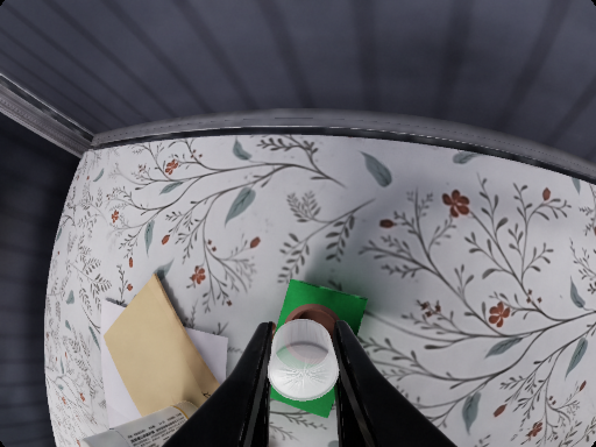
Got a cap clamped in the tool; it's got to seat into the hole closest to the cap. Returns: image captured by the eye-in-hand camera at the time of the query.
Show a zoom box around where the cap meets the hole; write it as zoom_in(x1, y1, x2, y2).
zoom_in(230, 280, 350, 400)
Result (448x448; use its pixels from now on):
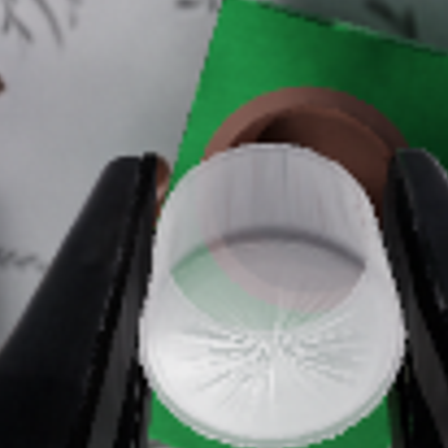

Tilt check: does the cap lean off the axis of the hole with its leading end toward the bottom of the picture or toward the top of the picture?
up

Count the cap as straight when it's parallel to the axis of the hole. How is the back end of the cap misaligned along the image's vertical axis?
Tilted down

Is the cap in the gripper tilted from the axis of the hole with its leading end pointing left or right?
left

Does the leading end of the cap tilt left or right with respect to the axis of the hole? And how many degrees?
left, 16 degrees

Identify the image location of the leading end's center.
[267, 244]

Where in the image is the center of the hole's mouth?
[306, 201]

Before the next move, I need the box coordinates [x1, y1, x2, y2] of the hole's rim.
[213, 105, 404, 293]

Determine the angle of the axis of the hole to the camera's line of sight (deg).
16 degrees

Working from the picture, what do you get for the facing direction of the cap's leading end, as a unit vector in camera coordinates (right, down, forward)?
[0.00, 0.05, 1.00]

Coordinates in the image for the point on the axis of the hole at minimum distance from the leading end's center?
[269, 226]

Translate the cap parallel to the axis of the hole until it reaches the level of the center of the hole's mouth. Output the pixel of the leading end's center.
[304, 216]
